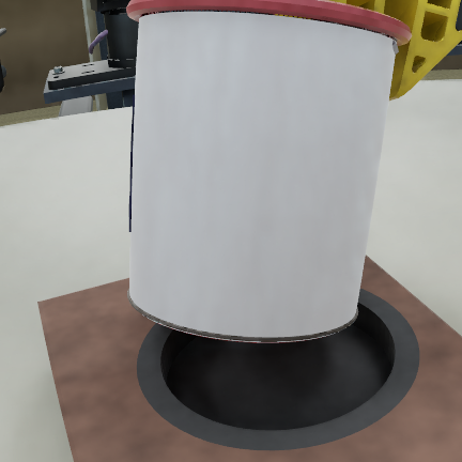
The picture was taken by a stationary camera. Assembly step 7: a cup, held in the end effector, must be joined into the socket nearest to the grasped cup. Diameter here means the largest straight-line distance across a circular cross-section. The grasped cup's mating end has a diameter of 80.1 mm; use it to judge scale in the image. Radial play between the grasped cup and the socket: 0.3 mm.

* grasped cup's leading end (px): [242, 302]
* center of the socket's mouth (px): [277, 348]
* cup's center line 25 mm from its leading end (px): [248, 232]
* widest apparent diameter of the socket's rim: 235 px
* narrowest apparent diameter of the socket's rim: 143 px
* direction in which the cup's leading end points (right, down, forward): [-0.10, 0.96, 0.27]
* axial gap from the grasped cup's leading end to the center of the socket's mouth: 12.2 mm
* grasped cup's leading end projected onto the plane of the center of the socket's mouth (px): [245, 331]
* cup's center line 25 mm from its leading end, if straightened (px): [236, 239]
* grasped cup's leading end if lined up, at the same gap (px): [275, 318]
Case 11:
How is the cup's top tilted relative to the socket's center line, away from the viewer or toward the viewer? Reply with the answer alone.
away
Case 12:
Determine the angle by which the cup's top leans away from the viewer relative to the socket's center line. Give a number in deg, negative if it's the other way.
15
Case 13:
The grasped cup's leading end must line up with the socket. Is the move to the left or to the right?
right
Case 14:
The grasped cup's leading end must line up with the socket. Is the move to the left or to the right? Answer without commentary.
right
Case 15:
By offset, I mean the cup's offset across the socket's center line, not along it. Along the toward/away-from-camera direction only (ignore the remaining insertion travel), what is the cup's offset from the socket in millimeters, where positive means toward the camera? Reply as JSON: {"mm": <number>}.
{"mm": -11.3}
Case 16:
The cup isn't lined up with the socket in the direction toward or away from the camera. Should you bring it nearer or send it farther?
Nearer
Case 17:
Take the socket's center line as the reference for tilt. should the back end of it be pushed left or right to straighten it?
left
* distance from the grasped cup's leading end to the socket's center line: 15.5 mm
